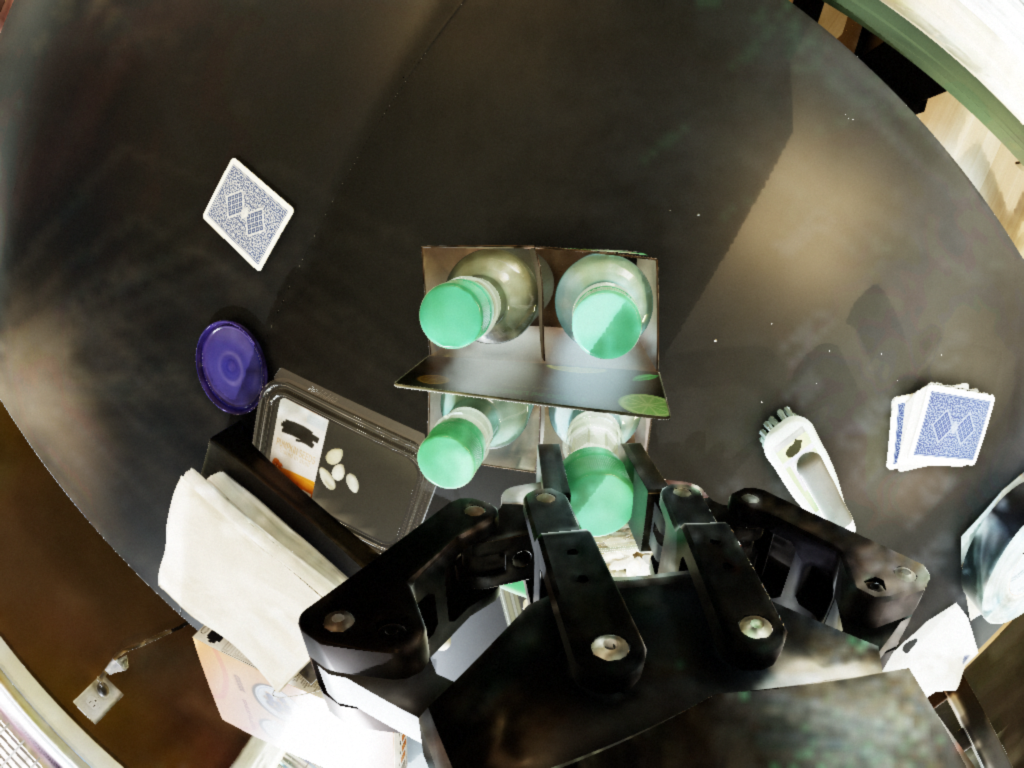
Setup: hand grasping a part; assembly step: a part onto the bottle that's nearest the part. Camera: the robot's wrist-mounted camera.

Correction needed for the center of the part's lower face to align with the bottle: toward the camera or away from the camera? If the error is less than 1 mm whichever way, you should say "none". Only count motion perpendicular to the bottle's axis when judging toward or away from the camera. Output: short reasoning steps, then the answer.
Leading end at [590, 478], bottle at [593, 466]
Gap along the axis ≈ 17.0 mm
Pushed straight on, it lands at [591, 458]
Its miss has a component of 7.6 px toward the camera
Scale that way ≈ 2.36 px/mm
Offset = 7.6 / 2.36 = 3.2 mm
Answer: Away
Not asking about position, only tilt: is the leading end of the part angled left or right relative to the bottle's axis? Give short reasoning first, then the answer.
Leading end at [590, 478]
10 mm back along its center line: [594, 491]
If it were straight, that would be at [590, 492]
The difference has a component of 4.8 px right
At about 3.01 px/mm, that's 4.8 / 3.01 = 1.6 mm
Its rear end leans asin(1.6 / 10) = 9° that way, so its leading end points left
Answer: Left
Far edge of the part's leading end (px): [589, 508]
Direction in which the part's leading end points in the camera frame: [0.01, -0.26, 0.97]
